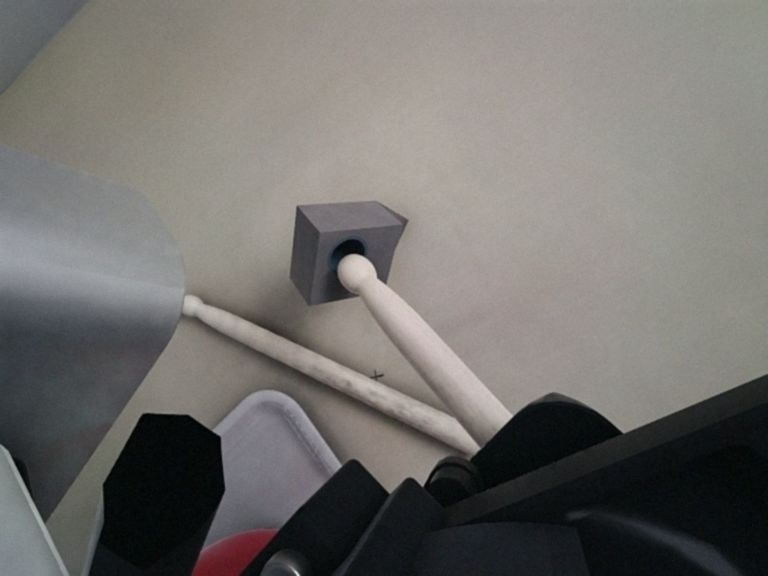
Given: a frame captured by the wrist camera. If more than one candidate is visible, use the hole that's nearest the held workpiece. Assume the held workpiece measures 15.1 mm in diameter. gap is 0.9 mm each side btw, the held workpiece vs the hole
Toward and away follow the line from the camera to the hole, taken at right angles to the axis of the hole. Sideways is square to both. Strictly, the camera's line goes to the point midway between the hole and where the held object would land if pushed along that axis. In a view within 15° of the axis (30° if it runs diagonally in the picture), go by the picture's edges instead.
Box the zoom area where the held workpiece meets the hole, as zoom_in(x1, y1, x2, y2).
zoom_in(300, 210, 420, 330)
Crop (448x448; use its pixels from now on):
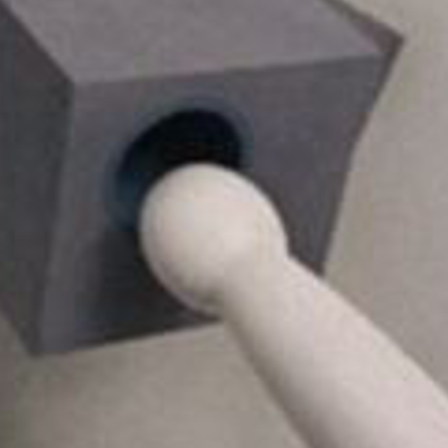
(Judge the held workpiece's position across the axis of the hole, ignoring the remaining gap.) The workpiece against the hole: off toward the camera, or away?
toward the camera
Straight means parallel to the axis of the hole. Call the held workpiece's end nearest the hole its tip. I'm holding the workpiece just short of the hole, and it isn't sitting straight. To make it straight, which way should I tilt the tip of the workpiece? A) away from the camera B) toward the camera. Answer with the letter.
A
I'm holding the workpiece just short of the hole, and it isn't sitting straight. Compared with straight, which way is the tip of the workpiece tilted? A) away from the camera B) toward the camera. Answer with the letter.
B
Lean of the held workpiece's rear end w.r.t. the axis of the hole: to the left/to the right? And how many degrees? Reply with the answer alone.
0 degrees
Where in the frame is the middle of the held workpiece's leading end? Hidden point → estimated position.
(167, 188)
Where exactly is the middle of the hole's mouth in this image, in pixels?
(179, 171)
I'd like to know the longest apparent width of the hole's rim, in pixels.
143 px
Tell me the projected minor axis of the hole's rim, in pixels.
103 px
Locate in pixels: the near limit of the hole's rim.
(143, 131)
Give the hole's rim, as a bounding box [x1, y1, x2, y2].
[114, 109, 241, 231]
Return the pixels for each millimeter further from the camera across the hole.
6.1
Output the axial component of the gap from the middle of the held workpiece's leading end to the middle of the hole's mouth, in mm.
2.9 mm
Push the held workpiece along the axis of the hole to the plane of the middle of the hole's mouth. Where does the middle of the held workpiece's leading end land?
(156, 175)
